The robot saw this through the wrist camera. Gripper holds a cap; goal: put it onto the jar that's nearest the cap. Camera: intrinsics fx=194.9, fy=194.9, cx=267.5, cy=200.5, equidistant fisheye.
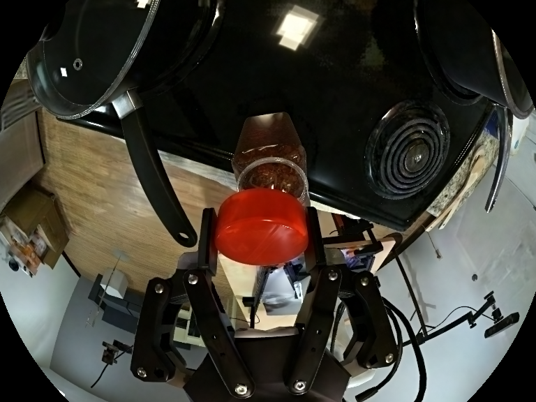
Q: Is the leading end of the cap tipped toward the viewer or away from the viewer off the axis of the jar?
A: Toward
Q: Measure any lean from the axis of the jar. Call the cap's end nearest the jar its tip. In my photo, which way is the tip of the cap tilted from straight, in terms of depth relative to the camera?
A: Toward the camera
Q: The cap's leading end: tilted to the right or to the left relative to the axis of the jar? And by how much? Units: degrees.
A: 0.2 degrees left
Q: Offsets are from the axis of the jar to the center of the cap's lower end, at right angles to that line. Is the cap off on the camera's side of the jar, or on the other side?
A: the other side
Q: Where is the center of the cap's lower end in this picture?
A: (261, 218)
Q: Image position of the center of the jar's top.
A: (273, 209)
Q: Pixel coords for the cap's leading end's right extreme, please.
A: (304, 217)
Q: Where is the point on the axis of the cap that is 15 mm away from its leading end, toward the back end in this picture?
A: (261, 238)
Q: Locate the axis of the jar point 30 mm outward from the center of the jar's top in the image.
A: (275, 244)
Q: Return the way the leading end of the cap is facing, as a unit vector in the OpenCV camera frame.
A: [-0.02, -0.74, 0.67]
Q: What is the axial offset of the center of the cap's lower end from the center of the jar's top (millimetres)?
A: 7.1
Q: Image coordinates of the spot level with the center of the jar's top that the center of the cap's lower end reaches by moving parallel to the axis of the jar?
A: (261, 211)
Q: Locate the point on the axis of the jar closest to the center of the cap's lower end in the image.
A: (273, 216)
